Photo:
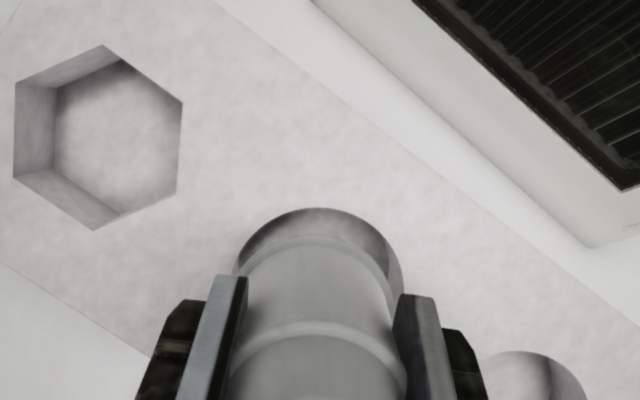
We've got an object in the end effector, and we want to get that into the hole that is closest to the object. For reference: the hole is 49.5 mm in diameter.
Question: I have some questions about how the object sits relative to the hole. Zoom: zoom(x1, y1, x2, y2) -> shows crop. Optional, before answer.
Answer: zoom(120, 50, 470, 400)
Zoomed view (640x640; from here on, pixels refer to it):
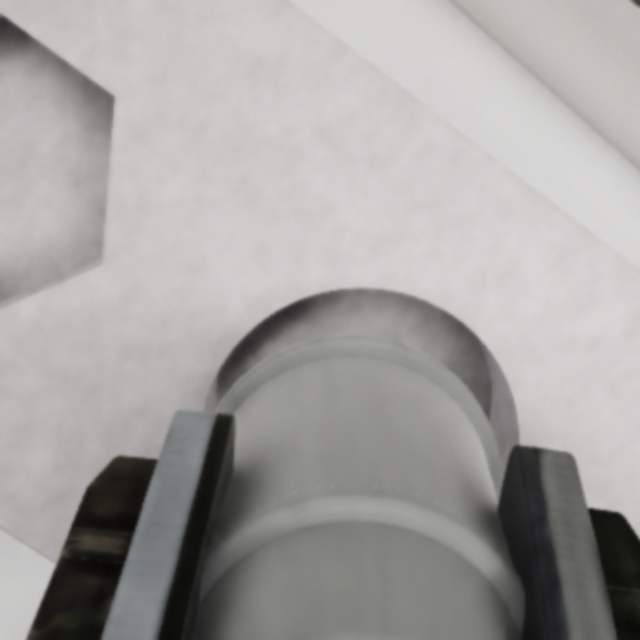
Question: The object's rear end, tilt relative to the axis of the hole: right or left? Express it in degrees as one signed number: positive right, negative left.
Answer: -1
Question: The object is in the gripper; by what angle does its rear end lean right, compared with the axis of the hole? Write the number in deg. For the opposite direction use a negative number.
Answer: -1
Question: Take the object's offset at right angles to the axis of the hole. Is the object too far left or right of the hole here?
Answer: left
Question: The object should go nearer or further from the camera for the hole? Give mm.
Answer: Nearer, 3.0 mm.
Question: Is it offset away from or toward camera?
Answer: Away
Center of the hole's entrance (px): [360, 445]
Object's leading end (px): [348, 478]
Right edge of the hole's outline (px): [518, 428]
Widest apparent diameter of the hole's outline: 320 px
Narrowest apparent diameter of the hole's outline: 305 px
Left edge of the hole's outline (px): [200, 462]
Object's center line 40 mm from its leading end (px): [354, 614]
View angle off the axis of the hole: 20 deg
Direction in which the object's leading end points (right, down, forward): [-0.03, -0.16, 0.99]
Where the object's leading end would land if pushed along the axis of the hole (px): [347, 465]
